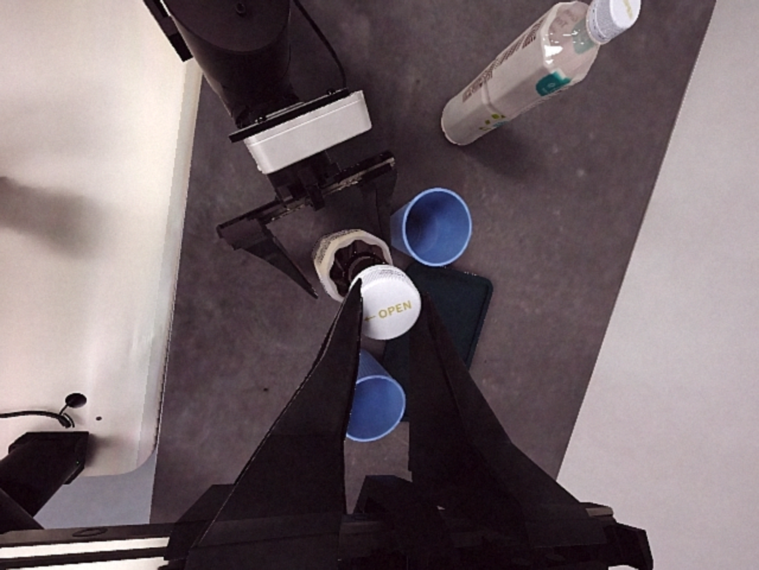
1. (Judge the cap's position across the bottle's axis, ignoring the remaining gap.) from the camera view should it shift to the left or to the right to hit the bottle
to the right
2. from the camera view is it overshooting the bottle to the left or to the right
to the left
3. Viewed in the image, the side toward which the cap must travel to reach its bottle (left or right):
Right
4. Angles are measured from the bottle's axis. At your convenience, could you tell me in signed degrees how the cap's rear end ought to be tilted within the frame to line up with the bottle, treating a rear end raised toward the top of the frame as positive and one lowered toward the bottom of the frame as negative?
+14°
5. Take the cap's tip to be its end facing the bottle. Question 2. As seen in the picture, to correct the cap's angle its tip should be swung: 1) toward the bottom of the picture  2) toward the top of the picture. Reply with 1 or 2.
1
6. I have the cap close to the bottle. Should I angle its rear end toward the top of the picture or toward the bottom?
Top
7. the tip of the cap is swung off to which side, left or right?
right
